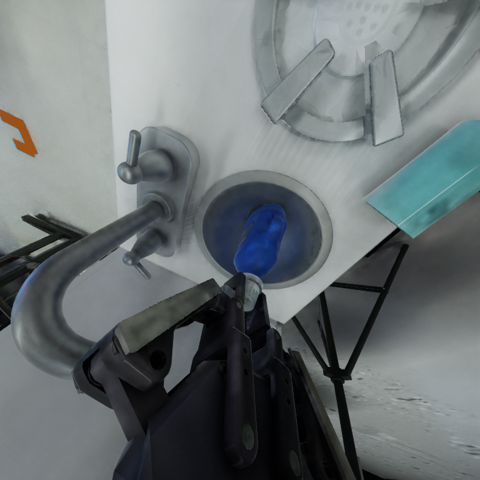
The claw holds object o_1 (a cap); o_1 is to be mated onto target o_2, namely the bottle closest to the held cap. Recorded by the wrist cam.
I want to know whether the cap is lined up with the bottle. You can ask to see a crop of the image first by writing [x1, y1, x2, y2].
[200, 220, 300, 320]
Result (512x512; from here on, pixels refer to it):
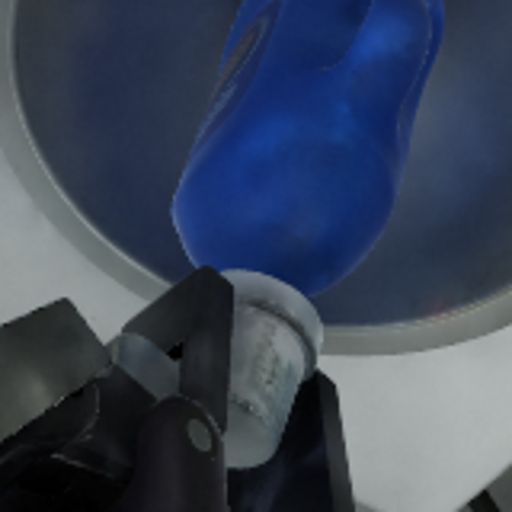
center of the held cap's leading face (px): [253, 319]
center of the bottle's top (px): [272, 263]
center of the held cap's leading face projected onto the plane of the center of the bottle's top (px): [266, 272]
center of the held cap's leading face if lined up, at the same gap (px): [260, 310]
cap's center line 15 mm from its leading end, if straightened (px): [236, 385]
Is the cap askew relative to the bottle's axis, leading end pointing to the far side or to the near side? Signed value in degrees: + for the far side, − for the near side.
-1.9
